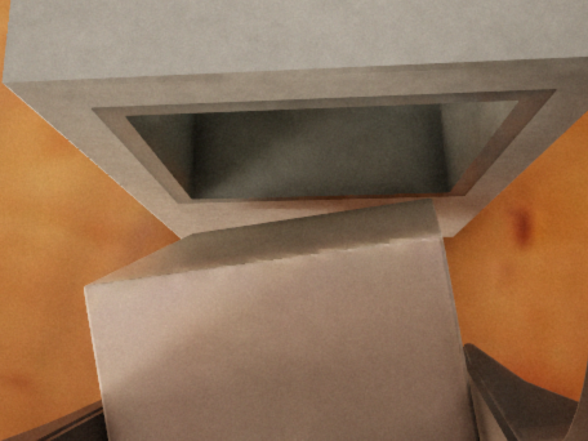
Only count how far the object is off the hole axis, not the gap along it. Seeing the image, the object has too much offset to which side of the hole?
The left

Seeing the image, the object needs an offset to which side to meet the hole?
The right

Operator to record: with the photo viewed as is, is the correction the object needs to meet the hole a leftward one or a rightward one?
Rightward

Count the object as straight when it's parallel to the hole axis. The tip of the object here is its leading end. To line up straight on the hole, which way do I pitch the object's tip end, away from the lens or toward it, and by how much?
Away from the lens, 16.5°

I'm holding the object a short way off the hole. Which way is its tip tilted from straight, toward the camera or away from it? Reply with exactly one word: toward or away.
toward

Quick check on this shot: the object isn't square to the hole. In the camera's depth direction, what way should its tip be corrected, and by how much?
Away from the camera, 16.5°

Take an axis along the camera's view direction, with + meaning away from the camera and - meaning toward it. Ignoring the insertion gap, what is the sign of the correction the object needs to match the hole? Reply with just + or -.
-

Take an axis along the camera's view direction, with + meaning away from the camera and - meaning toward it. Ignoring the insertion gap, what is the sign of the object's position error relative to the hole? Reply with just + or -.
+

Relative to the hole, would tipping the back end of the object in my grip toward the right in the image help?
No

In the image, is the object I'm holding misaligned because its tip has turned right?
No
